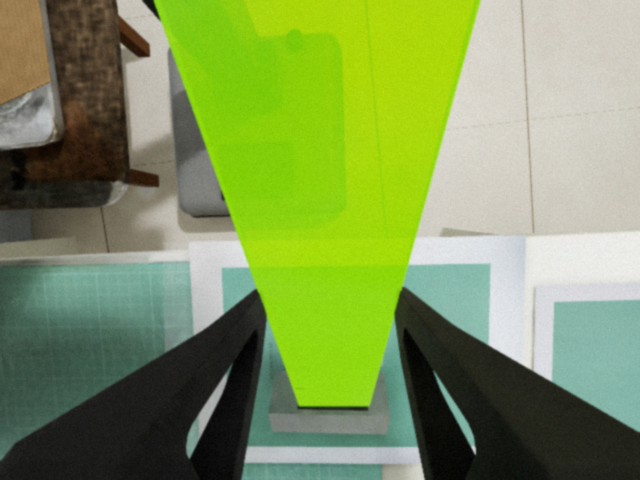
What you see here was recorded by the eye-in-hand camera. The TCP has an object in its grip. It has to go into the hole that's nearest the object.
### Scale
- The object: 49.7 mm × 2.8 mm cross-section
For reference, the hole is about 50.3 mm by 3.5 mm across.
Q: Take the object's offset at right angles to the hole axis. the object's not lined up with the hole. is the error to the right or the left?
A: to the right

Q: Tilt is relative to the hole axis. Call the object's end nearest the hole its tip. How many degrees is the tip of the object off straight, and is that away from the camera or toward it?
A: 13.1°, away from the camera

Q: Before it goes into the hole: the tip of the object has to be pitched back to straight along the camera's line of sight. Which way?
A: Toward the lens

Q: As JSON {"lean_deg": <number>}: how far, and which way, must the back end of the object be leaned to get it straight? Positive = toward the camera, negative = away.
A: {"lean_deg": -13.1}
